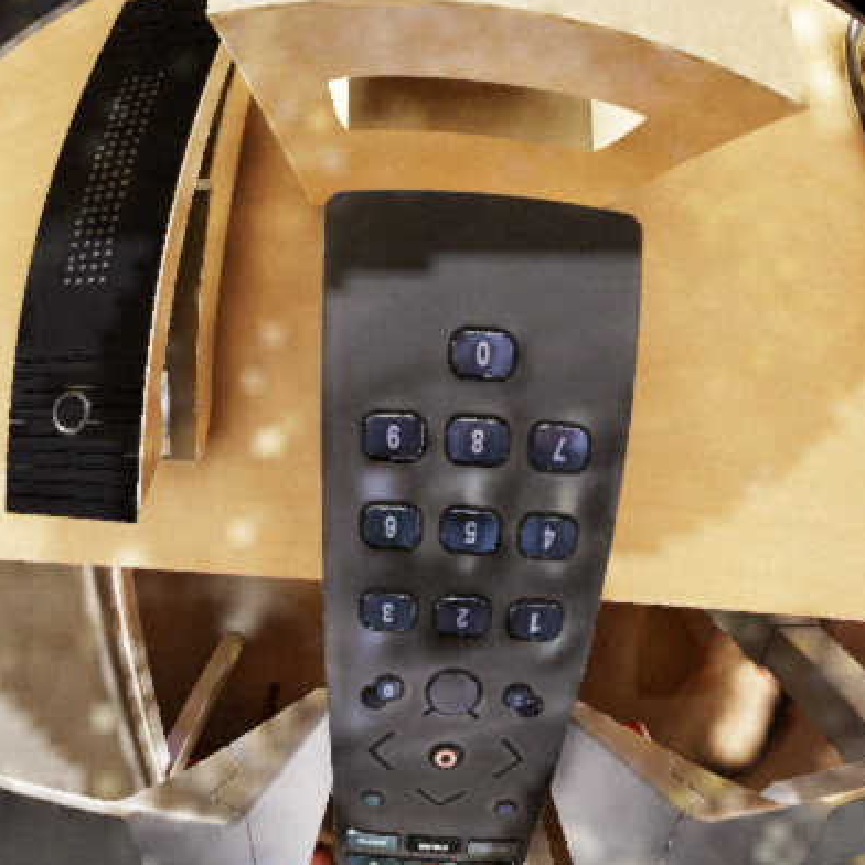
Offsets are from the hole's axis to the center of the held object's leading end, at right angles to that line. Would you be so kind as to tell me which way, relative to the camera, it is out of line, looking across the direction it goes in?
Toward the camera

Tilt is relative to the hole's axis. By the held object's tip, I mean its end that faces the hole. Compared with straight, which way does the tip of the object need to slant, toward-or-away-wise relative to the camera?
Toward the camera
